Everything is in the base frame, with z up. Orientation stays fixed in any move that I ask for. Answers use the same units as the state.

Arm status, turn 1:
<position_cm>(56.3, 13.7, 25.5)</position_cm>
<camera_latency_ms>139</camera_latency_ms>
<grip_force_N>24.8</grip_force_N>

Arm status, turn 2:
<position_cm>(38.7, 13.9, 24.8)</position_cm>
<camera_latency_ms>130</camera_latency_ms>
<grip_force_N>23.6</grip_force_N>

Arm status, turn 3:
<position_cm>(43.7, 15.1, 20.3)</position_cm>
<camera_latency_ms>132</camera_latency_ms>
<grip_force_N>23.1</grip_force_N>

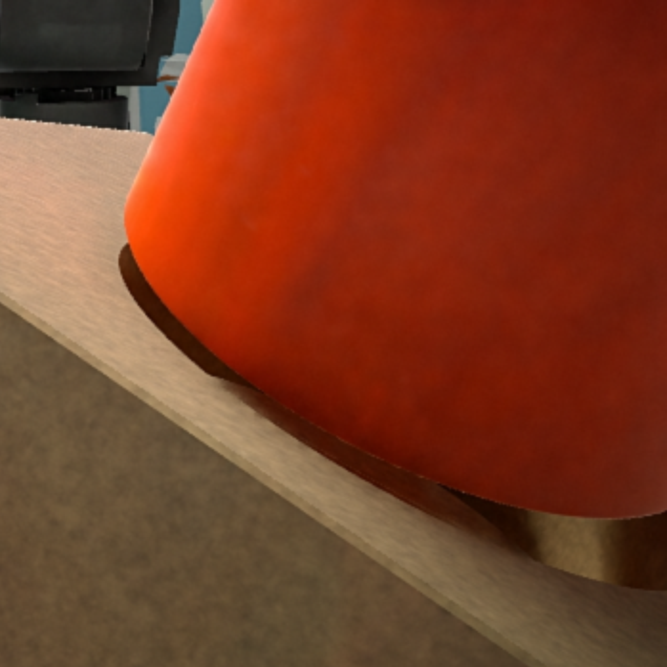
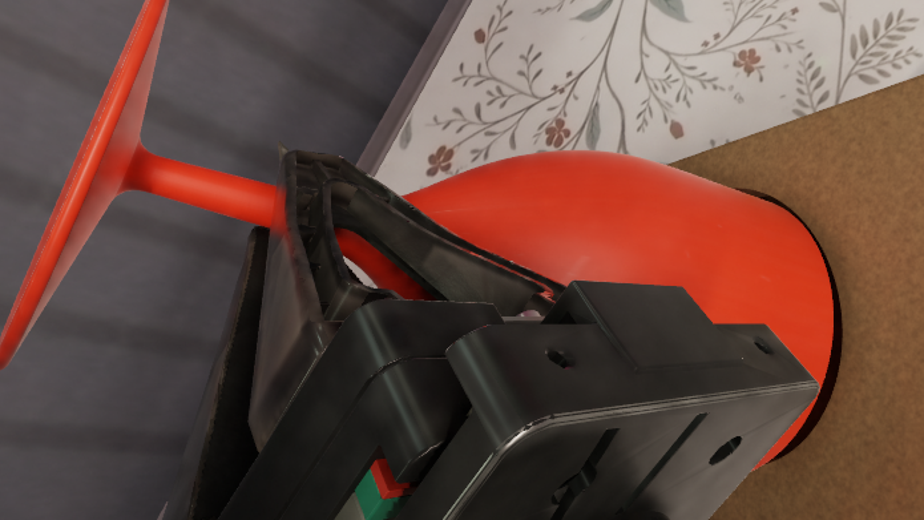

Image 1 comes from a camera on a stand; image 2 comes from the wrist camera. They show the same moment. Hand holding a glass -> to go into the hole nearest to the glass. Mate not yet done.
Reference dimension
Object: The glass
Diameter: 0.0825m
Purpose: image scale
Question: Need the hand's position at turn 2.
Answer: (38.7, 13.9, 24.8)
